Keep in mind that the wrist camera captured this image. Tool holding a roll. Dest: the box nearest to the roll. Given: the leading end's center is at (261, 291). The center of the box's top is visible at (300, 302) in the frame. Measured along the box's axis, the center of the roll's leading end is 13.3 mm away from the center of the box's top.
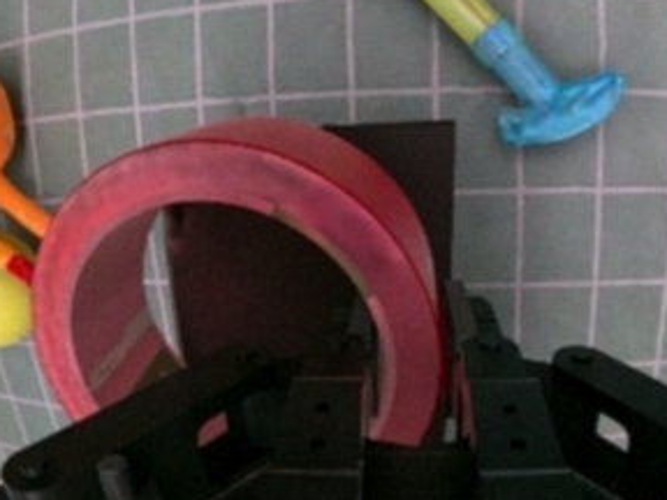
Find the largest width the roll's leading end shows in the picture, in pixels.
334 px
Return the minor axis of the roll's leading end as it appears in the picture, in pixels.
303 px
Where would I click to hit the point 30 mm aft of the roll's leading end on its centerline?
(237, 338)
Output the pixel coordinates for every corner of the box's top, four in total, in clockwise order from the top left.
(153, 126), (457, 127), (446, 453), (191, 428)
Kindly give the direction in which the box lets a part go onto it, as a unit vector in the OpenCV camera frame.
[0.04, -0.24, 0.97]
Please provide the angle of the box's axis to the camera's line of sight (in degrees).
28°
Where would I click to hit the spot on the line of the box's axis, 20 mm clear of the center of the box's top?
(283, 328)
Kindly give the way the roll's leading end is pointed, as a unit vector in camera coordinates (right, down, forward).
[-0.06, -0.28, 0.96]
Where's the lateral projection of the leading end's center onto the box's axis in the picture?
(289, 319)
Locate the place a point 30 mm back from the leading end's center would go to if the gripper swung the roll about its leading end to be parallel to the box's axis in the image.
(225, 333)
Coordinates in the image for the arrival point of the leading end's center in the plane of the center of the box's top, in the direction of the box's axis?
(274, 276)
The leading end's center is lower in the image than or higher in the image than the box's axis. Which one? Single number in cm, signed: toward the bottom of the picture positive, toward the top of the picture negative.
-0.87
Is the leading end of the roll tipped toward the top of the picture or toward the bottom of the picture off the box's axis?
up
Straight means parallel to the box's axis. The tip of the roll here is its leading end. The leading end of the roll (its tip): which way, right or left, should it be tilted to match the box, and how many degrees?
Right, 6°
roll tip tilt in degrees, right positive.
-6
